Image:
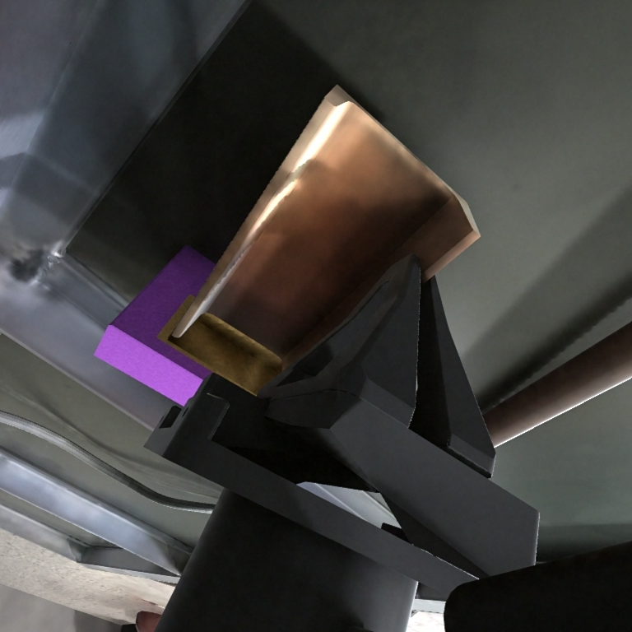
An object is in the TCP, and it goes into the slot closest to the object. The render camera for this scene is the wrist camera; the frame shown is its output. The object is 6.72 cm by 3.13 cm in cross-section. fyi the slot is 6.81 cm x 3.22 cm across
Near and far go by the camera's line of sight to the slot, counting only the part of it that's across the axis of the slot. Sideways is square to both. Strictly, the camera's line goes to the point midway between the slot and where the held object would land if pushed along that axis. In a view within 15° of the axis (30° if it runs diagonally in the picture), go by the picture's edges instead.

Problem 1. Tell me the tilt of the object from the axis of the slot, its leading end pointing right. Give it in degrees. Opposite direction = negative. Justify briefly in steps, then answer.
Leading end at (239, 348)
50 mm back along its center line: (288, 293)
If it were straight, that would be at (290, 297)
The difference has a component of 4.0 px left
At about 2.14 px/mm, that's 4.0 / 2.14 = 1.9 mm
Its rear end leans asin(1.9 / 50) = 2° that way, so its leading end points right
So: 2
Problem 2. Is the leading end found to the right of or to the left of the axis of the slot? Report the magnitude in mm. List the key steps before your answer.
Leading end at (239, 348), slot at (235, 353)
Gap along the axis ≈ 5.6 mm
Pushed straight in, it lands at (234, 353)
Its miss has a component of 0.3 px left
Scale that way ≈ 1.8 px/mm
Offset = 0.3 / 1.8 = 0.2 mm
So: 0.2 mm left
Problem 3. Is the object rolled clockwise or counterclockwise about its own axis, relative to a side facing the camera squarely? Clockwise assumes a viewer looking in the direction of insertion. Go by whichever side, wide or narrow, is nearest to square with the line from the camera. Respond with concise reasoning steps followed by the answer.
Across its leading end, its midline runs from (184, 315) to (289, 379)
Square to the camera, that would run from (191, 308) to (285, 387)
So it's rolled about 12° counterclockwise
So: Counterclockwise
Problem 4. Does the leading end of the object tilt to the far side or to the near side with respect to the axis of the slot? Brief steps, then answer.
If it were straight, the object would be seen about 41° from end-on
It's seen about 43° from end-on
Its rear end leans 43 - 41 = 2° to the far side, so its leading end points to the near side
So: Near side
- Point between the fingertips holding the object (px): (412, 266)
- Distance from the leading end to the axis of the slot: 0.3 mm
